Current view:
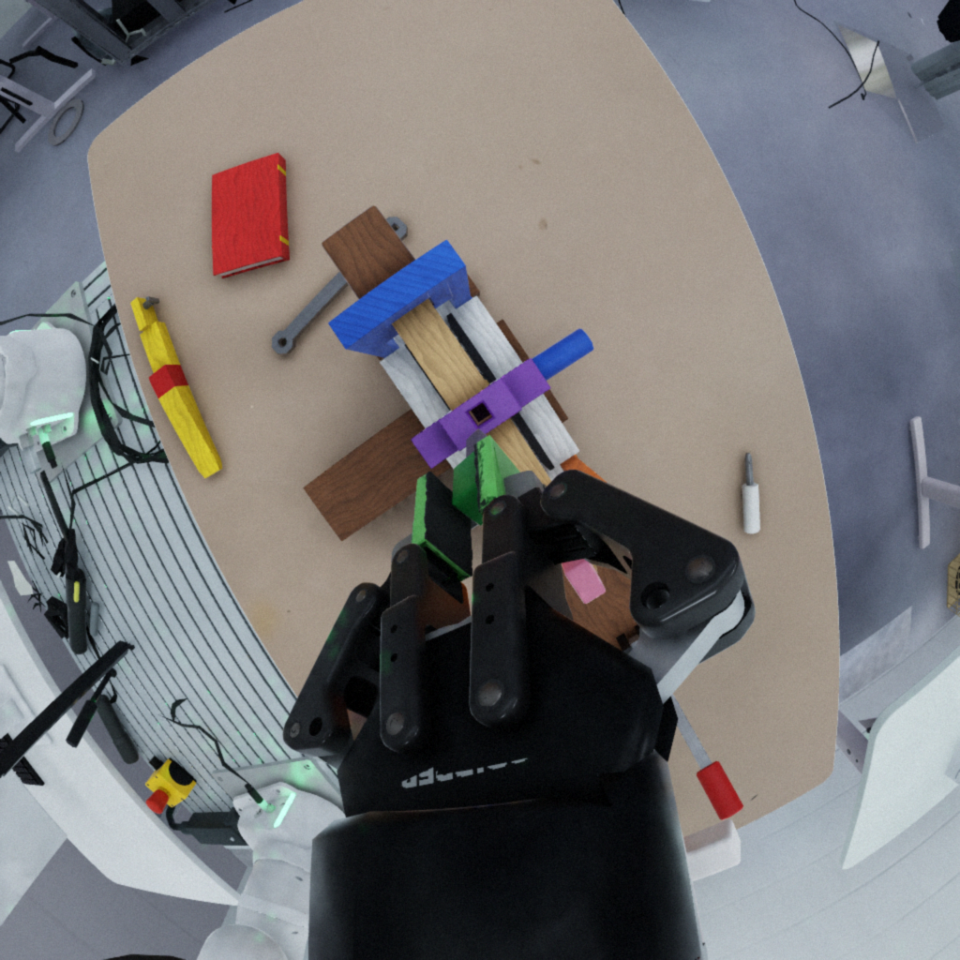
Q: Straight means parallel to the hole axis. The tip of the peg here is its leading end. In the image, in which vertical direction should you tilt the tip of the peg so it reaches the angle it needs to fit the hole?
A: Down
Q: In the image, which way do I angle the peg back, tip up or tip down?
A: Tip down
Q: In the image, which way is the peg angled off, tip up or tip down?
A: Tip up
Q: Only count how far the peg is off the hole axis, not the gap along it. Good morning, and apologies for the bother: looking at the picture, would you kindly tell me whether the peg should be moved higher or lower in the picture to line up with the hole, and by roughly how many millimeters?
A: Higher, by 8.3 mm
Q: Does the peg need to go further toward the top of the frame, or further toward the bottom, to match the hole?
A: Further toward the top
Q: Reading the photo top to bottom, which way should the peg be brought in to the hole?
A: Toward the top
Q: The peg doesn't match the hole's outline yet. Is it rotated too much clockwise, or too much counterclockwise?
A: It's rotated too much counterclockwise.
